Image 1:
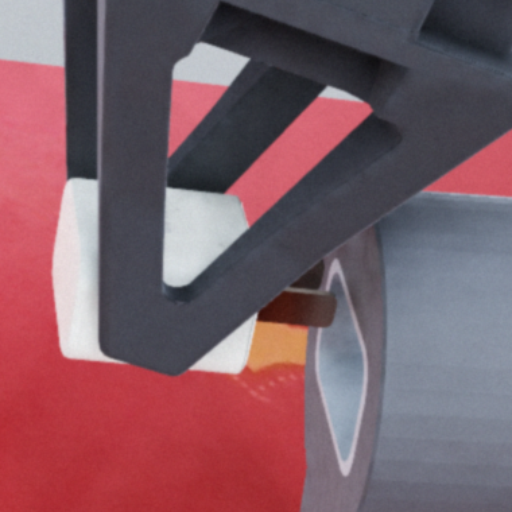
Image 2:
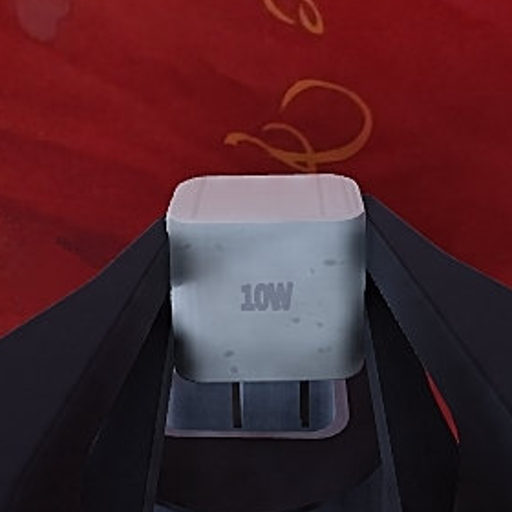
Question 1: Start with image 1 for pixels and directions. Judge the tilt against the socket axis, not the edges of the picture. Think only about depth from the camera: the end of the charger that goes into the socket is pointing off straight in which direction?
Away from the camera
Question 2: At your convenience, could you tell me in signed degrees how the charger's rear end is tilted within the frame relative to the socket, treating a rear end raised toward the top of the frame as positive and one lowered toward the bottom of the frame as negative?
+2.1°
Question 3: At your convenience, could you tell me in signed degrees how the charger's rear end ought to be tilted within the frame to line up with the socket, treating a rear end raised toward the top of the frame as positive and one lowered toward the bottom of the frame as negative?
-2.1°
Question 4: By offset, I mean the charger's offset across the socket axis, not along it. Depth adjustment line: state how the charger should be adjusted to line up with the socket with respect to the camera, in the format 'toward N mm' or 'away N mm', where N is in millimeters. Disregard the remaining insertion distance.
away 1.7 mm
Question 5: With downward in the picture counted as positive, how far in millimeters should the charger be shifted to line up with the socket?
+12.5 mm
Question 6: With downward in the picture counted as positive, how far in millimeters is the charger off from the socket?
-12.5 mm
